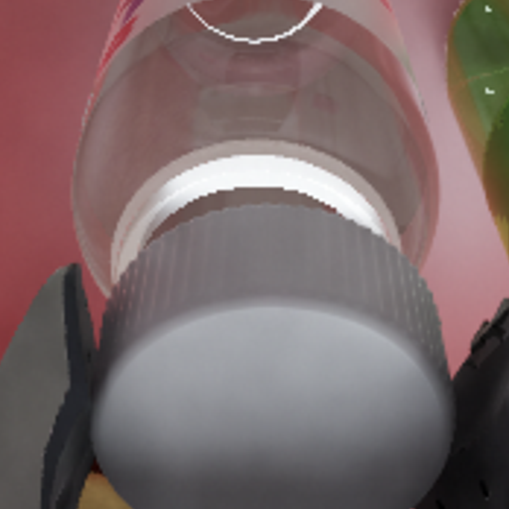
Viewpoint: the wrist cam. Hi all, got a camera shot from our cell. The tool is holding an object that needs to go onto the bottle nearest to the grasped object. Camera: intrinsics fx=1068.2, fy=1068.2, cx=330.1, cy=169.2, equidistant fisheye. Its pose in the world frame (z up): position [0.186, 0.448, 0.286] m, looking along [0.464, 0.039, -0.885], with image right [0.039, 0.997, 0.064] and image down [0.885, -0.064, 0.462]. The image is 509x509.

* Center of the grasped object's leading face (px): (271, 347)
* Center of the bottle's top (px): (256, 296)
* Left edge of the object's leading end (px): (101, 348)
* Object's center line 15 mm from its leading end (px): (271, 429)
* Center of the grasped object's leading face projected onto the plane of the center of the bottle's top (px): (268, 255)
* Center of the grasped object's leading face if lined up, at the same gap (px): (258, 391)
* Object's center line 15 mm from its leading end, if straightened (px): (273, 427)
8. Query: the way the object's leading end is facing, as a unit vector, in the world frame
[-0.02, 0.02, -1.00]
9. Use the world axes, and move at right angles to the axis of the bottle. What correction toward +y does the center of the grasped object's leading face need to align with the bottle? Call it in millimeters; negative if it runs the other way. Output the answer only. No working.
-2
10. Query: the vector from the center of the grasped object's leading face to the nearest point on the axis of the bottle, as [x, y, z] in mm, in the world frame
[6.8, -2.2, 0.0]
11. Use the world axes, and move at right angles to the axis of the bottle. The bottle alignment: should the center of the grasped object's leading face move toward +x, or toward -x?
+x
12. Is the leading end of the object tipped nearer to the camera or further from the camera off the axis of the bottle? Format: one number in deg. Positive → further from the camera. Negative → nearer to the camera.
-1
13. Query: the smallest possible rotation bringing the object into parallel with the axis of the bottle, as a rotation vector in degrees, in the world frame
[-1, -1, 0]
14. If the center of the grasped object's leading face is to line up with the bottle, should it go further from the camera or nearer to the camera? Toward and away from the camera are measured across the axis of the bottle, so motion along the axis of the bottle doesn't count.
Further
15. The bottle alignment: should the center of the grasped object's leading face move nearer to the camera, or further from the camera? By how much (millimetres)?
Further, 7 mm
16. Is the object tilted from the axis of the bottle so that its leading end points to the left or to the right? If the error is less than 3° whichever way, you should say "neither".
neither
